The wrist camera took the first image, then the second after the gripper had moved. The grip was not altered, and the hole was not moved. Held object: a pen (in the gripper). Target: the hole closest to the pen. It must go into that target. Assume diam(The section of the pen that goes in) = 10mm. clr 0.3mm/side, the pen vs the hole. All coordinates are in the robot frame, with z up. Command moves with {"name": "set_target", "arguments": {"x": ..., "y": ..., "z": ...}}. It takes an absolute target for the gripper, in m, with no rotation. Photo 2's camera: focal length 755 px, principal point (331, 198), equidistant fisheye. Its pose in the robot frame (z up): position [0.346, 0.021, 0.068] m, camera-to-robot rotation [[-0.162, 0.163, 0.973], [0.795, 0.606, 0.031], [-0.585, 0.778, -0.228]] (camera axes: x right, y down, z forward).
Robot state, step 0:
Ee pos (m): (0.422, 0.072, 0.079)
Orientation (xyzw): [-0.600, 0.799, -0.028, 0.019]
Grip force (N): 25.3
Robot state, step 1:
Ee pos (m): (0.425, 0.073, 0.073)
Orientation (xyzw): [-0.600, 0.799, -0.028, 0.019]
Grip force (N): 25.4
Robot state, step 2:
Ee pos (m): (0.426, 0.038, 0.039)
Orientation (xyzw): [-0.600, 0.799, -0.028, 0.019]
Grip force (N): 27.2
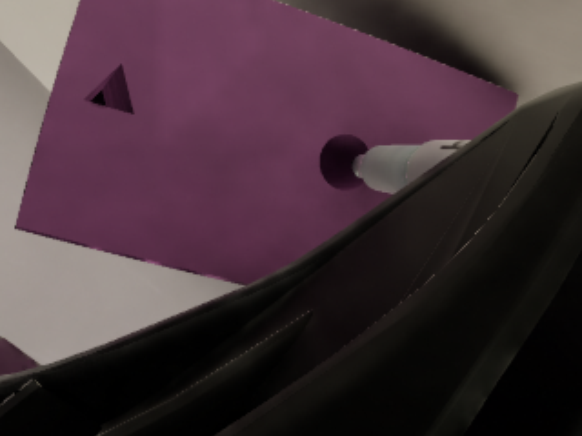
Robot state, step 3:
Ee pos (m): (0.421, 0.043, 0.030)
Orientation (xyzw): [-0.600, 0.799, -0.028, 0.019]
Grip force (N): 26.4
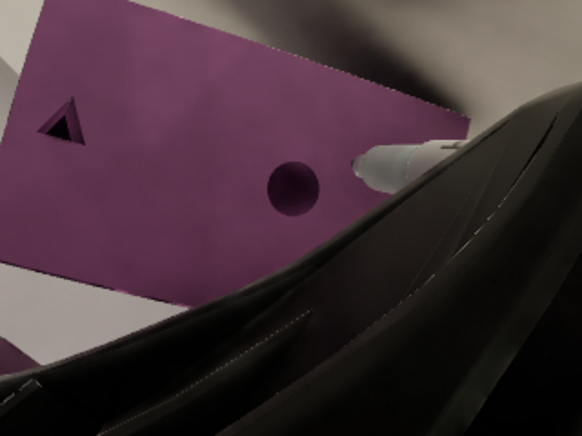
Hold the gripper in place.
{"name": "set_target", "arguments": {"x": 0.421, "y": 0.043, "z": 0.030}}

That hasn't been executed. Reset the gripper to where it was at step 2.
{"name": "set_target", "arguments": {"x": 0.426, "y": 0.038, "z": 0.039}}
